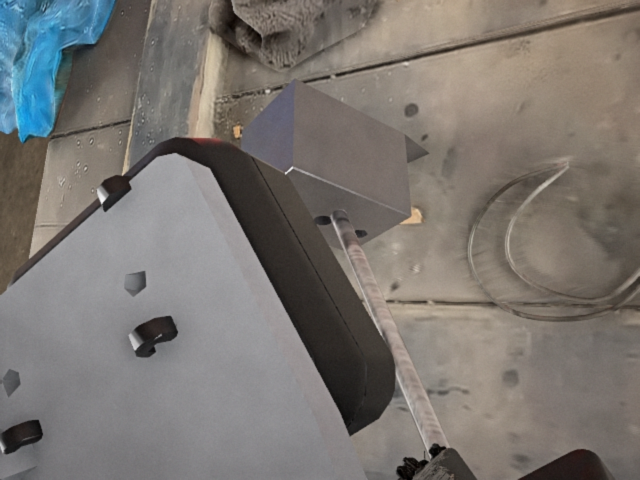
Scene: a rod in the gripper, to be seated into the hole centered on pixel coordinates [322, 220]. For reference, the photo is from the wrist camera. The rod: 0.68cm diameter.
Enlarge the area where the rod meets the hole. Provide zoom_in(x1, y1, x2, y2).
zoom_in(260, 150, 400, 290)
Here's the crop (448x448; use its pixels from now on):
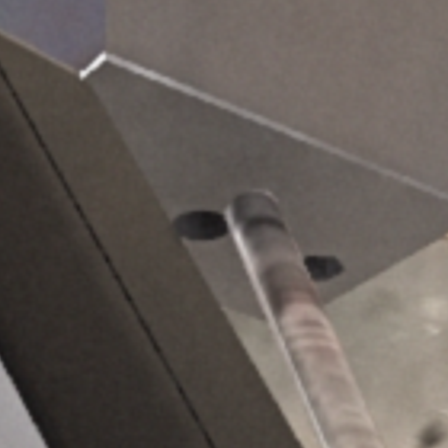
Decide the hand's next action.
Swing the rod's back end 15 degrees to the left and 18 degrees away from the viewer, pivoting on its leading end. Shift the rod 6.5 mm to the left and 15.9 mm away from the viewer. Then push it straight in.
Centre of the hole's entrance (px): (201, 226)
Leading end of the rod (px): (251, 210)
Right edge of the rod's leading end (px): (276, 205)
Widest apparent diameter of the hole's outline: 61 px
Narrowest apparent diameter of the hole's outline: 30 px
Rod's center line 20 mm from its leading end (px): (296, 317)
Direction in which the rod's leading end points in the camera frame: [-0.25, -0.66, 0.70]
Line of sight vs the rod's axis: 44 degrees
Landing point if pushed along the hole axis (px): (250, 163)
